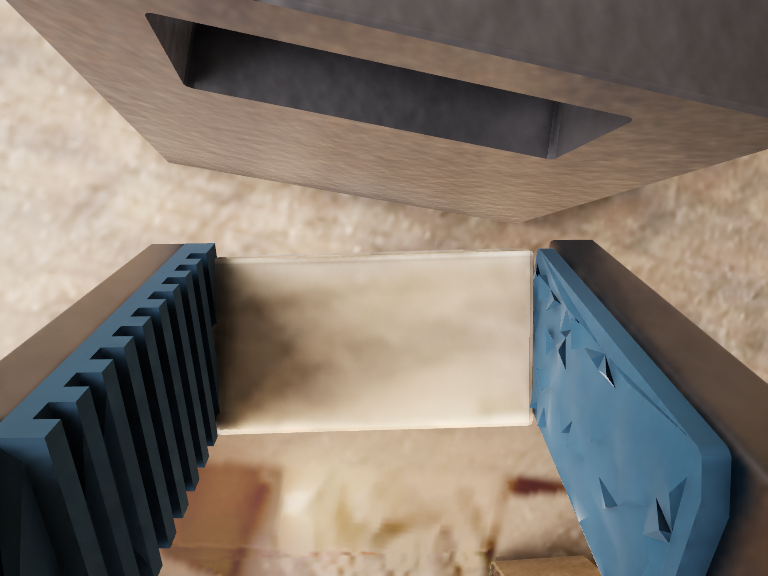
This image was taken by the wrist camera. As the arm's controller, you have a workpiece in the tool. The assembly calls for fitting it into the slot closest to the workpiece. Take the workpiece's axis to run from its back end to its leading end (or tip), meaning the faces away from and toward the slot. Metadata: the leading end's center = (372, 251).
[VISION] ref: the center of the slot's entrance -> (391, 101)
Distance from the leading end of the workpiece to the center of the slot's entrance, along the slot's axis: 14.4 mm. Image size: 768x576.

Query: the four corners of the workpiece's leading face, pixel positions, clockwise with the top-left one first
(207, 257), (237, 255), (510, 246), (535, 247)

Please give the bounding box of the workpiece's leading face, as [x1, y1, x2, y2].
[207, 246, 535, 257]

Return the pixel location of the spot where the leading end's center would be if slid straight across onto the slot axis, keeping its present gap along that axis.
(372, 233)

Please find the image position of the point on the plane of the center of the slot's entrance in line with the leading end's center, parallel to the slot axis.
(386, 154)

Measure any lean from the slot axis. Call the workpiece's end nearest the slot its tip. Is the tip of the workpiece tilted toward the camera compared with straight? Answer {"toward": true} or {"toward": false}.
{"toward": true}

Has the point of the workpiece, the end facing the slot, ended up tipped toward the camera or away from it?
Toward the camera

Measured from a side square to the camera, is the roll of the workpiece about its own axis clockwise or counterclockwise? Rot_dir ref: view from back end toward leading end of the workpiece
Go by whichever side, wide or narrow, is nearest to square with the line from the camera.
Counterclockwise

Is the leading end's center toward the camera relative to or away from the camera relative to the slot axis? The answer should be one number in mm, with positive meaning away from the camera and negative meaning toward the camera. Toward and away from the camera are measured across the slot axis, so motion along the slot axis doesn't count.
21.5

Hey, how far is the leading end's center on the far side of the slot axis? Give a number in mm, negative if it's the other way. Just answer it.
21.5

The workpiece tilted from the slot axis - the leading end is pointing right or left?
Left

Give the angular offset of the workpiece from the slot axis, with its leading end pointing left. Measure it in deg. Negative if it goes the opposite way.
10

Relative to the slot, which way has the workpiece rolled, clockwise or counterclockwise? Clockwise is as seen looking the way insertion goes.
Counterclockwise

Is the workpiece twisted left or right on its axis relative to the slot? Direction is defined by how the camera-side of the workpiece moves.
Left
